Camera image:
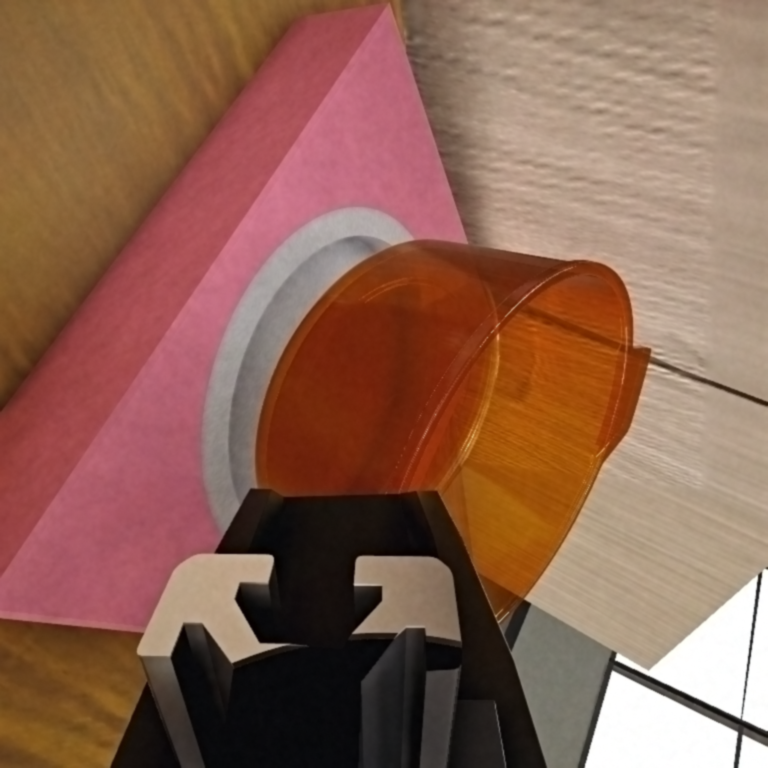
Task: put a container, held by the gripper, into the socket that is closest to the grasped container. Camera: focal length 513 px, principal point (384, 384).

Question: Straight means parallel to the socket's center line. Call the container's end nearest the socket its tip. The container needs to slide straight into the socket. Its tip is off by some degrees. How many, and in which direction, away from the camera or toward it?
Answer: 9 degrees, away from the camera.
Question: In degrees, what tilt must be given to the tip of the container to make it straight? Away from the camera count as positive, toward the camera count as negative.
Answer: -9°
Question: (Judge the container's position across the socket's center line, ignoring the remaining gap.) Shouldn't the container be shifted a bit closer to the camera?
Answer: No
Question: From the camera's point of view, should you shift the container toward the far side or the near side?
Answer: The far side
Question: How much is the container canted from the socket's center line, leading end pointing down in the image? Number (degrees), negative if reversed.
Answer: -8
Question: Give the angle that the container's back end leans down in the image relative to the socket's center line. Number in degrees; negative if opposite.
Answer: 8
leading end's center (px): (393, 406)
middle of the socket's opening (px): (351, 396)
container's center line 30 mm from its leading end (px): (495, 459)
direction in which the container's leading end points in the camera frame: [-0.70, -0.34, 0.63]
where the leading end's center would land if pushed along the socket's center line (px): (339, 389)
